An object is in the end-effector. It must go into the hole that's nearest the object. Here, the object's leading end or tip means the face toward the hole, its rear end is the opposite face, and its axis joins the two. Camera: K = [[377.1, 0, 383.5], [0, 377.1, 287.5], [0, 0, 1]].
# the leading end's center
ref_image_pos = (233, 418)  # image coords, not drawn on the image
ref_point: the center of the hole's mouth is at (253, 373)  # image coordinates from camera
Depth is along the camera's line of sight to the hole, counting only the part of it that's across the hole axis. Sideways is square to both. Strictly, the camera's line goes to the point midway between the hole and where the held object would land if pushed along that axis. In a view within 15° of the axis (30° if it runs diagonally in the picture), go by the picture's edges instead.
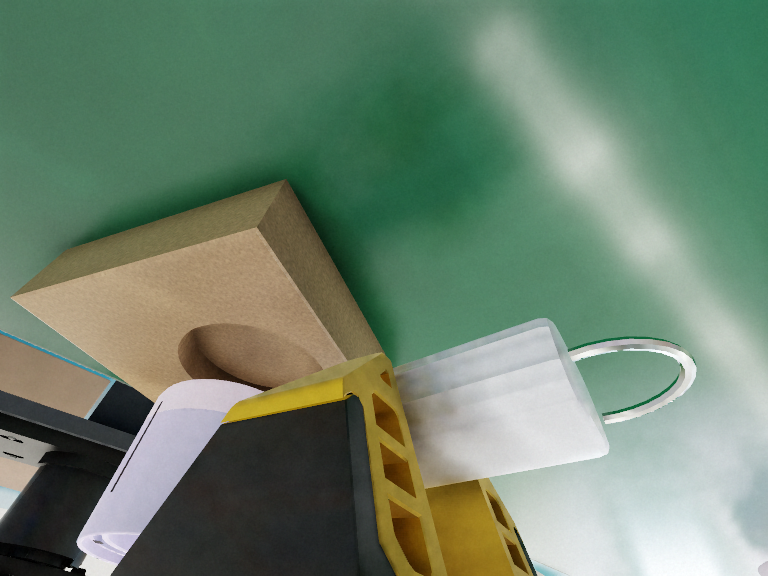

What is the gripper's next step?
Move the object 11.2 mm closer to the camera. Then push it straight in.
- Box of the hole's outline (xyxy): [177, 323, 326, 411]
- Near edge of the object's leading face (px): (247, 383)
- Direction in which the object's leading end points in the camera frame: [0.06, -0.67, 0.74]
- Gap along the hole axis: 17.9 mm
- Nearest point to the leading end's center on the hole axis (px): (239, 407)
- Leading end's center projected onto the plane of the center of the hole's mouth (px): (247, 383)
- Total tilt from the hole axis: 2 deg
